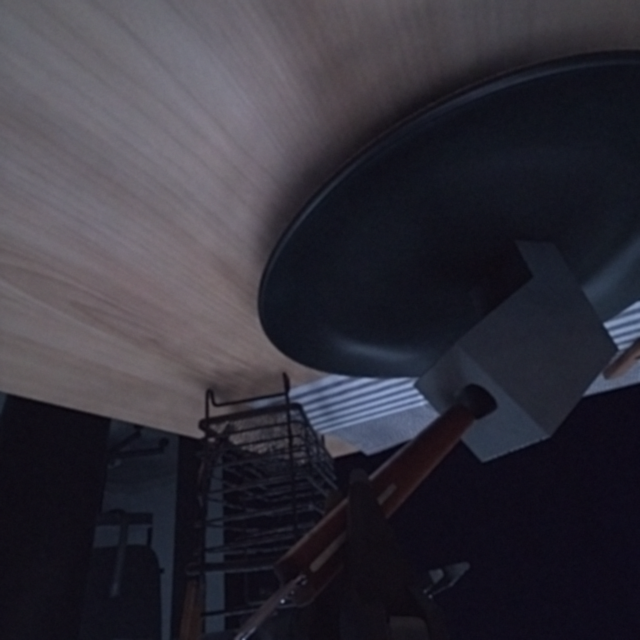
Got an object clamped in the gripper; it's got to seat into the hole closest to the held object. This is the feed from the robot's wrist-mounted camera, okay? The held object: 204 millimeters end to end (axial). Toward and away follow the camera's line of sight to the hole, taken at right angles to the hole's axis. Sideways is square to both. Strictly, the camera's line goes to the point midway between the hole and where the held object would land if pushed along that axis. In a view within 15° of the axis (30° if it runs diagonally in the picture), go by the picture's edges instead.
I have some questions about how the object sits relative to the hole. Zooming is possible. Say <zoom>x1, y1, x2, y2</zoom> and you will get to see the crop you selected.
<zoom>350, 320, 590, 560</zoom>
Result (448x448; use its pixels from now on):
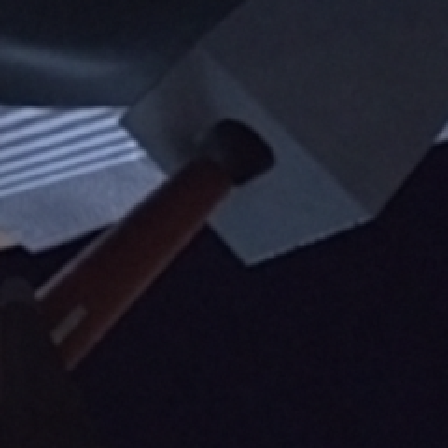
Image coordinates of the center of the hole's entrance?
[234, 151]
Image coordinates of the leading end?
[199, 183]
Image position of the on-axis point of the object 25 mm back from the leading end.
[150, 232]
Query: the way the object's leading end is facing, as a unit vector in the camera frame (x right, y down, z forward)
[0.66, -0.21, 0.72]
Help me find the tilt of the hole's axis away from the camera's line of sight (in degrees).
53
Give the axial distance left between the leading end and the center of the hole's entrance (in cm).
0.3
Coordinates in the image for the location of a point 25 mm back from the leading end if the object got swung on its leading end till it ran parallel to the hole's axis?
[129, 252]
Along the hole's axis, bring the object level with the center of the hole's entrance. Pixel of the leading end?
[208, 175]
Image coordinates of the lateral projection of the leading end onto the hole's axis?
[225, 159]
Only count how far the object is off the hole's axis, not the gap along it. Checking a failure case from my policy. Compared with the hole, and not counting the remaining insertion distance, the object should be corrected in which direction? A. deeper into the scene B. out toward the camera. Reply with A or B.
B
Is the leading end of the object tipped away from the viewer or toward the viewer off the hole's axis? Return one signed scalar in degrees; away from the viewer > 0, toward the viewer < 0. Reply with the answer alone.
22
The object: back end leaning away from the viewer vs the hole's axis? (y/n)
No
